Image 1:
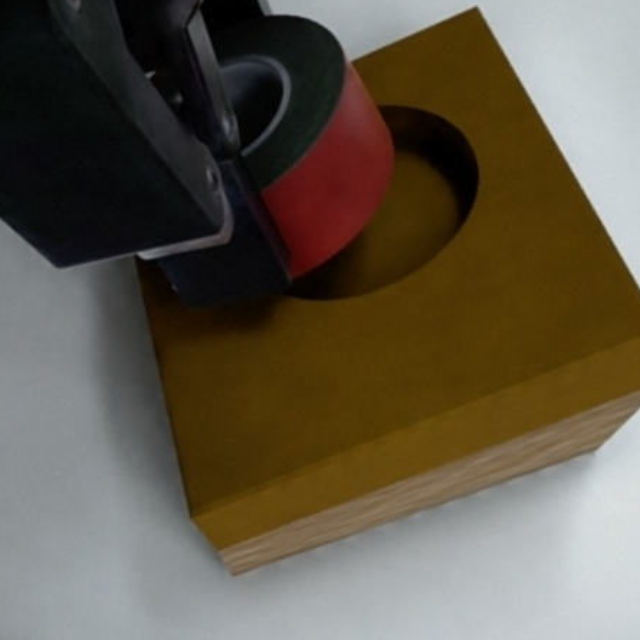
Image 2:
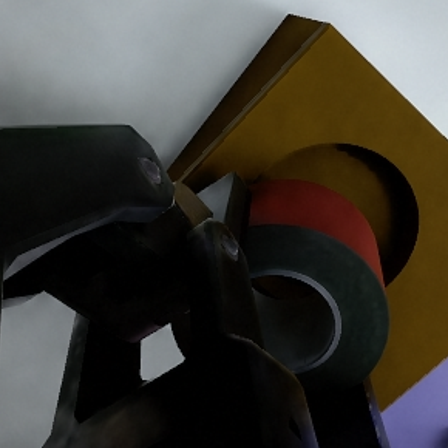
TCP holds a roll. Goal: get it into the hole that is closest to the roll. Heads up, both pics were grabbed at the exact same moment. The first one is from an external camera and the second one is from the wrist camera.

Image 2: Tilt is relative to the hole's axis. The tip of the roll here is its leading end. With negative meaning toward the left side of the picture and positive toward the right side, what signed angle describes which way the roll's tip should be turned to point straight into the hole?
-6.0°
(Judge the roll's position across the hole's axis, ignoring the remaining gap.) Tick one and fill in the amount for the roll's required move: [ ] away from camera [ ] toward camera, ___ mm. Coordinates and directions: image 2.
Toward camera, 4.8 mm
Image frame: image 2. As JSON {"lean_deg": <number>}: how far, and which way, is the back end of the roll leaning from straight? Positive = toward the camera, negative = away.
{"lean_deg": -3.0}
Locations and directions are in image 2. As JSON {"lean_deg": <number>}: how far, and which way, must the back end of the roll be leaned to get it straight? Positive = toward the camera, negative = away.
{"lean_deg": 3.0}
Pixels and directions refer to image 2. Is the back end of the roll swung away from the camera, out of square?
Yes
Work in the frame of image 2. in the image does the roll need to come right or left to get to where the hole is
right
